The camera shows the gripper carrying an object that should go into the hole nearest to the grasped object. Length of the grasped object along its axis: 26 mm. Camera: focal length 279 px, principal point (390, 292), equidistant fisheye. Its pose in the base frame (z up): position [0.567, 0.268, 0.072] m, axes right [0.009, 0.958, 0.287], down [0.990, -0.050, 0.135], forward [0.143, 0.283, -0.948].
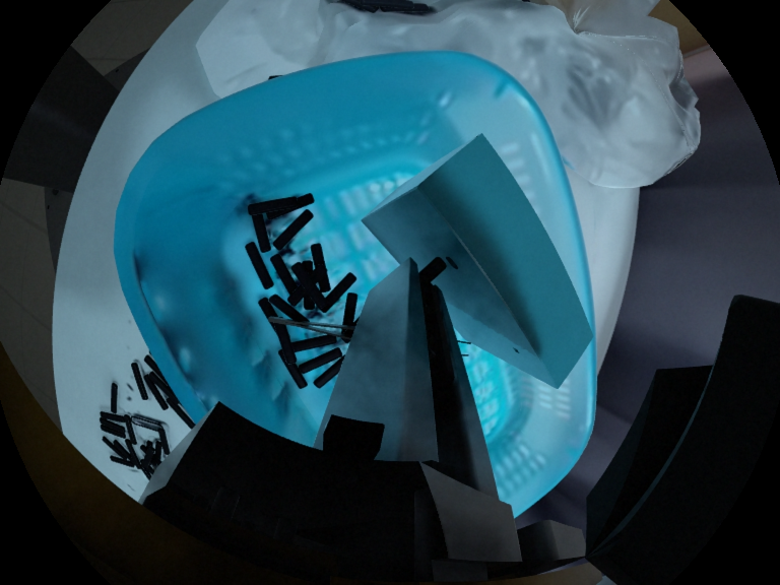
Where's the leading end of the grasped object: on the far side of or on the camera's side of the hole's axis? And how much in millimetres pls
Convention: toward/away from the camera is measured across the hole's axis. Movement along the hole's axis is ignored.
0.3 mm to the far side
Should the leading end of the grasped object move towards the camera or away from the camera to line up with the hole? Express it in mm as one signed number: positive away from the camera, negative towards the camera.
-0.3
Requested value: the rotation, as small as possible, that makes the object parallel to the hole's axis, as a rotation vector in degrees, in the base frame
[-11, -10, -2]
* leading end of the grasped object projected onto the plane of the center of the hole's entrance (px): (446, 257)
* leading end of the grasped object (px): (443, 260)
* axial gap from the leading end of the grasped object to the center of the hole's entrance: 1.5 mm
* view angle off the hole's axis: 70°
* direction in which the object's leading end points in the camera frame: [0.73, -0.67, -0.15]
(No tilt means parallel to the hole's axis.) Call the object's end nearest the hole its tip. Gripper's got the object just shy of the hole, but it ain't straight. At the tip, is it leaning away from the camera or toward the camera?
Toward
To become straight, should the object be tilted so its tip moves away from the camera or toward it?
It should be tilted so its tip moves away from the camera.
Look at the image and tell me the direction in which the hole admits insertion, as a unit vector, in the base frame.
[-0.67, 0.74, 0.00]
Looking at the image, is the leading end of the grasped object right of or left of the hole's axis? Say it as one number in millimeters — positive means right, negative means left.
-2.8
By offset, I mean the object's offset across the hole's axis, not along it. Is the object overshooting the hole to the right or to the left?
left
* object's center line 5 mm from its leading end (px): (432, 270)
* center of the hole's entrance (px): (452, 263)
